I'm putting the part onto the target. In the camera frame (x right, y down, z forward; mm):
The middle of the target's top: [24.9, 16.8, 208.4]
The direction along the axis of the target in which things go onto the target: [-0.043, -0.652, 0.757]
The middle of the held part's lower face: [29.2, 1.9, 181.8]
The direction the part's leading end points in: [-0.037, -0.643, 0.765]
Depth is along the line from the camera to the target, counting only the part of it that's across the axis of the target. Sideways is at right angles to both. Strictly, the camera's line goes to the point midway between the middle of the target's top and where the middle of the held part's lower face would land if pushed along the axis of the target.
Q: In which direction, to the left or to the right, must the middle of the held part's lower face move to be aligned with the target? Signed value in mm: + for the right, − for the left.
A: -11
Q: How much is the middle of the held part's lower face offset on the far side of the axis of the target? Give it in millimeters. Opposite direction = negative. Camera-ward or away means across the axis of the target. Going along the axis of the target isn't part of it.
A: -27
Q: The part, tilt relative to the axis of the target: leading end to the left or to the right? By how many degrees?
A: 0.2° right
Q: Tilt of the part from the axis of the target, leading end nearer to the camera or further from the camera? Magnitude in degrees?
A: 0.7° further
